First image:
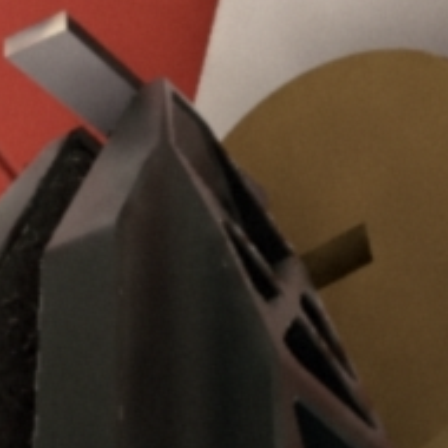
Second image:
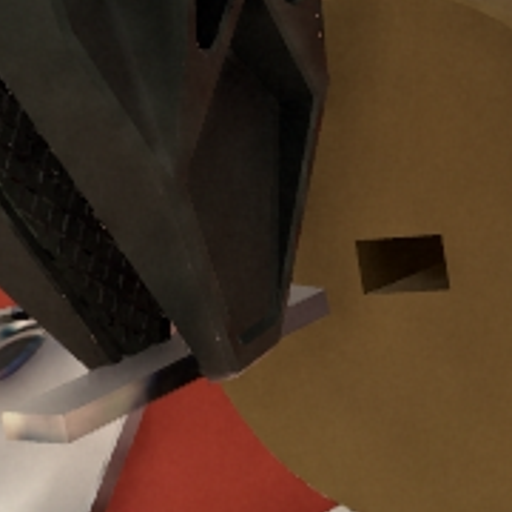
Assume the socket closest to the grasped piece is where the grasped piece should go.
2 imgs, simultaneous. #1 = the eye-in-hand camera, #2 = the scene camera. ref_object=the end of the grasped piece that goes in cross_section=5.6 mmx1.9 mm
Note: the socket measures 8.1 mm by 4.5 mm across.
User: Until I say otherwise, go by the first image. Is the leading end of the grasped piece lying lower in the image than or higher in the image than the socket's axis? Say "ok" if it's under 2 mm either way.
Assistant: ok
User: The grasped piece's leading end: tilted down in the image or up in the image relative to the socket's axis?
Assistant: down
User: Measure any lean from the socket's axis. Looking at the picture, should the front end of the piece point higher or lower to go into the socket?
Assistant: higher
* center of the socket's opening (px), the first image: x=333, y=260
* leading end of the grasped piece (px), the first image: x=246, y=210
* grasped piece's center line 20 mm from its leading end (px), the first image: x=117, y=99
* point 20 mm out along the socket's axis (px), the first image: x=205, y=176
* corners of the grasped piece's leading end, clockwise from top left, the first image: x=224, y=211, x=266, y=191, x=269, y=208, x=226, y=228
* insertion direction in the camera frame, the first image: [0.61, 0.50, 0.61]
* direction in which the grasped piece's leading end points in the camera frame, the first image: [0.56, 0.58, 0.59]
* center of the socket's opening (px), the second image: x=402, y=265
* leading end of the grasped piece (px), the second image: x=310, y=295
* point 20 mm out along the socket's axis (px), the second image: x=261, y=321
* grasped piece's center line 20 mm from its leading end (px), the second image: x=138, y=376
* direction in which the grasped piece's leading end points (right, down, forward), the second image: [0.59, -0.24, 0.77]
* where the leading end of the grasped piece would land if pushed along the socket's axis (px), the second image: x=403, y=258
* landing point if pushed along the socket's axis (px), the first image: x=332, y=266
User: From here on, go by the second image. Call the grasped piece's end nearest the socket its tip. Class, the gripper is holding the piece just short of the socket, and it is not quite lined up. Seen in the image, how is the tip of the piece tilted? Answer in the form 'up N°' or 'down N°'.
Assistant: up 2.4°
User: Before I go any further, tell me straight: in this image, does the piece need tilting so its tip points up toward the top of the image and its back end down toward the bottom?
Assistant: No
